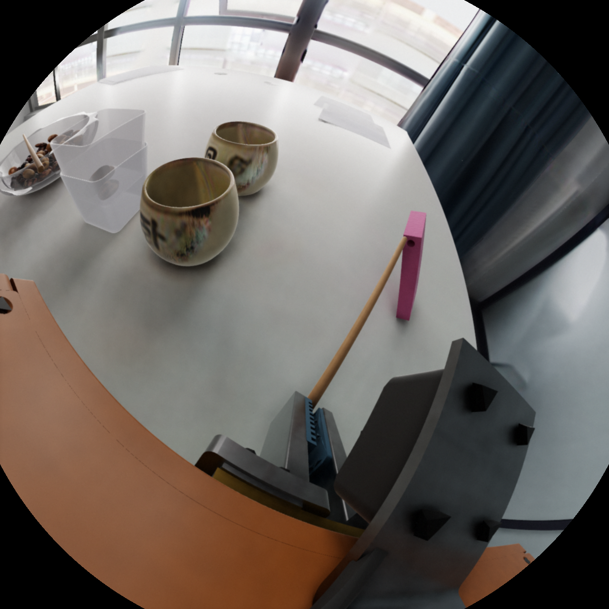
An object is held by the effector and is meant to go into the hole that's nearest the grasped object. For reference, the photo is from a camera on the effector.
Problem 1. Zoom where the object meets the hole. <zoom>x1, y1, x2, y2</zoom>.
<zoom>370, 200, 470, 300</zoom>
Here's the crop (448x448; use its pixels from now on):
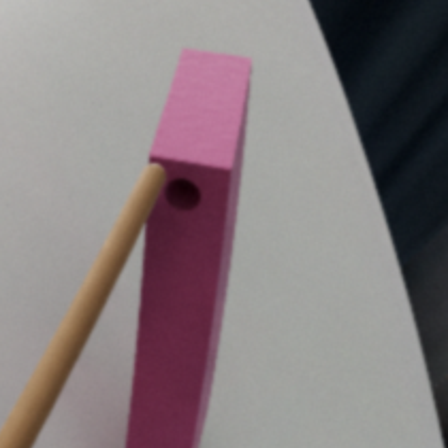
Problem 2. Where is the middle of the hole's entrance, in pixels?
[182, 194]
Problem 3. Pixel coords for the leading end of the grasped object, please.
[157, 168]
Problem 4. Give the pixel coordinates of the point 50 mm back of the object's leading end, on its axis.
[24, 423]
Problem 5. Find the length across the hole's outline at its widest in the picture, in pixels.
37 px
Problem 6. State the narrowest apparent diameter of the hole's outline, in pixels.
30 px
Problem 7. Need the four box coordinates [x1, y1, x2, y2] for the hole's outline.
[164, 178, 200, 210]
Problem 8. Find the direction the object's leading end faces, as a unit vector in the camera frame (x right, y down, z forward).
[0.54, -0.79, 0.27]
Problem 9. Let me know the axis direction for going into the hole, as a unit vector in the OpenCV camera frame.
[0.47, -0.70, 0.54]
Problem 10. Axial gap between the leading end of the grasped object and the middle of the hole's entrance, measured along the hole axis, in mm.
4.6 mm
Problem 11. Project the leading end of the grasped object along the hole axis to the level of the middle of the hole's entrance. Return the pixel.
[161, 153]
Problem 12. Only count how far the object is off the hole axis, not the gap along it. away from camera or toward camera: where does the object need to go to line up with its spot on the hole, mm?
away from camera, 6.1 mm
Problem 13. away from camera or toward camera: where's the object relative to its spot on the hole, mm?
toward camera, 6.1 mm
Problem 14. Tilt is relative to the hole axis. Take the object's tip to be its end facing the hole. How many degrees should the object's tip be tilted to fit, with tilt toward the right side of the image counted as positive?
-7°
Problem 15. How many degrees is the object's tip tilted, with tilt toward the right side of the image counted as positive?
7°
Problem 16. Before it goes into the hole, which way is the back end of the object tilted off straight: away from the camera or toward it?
The back end is tilted 16° away from the camera.
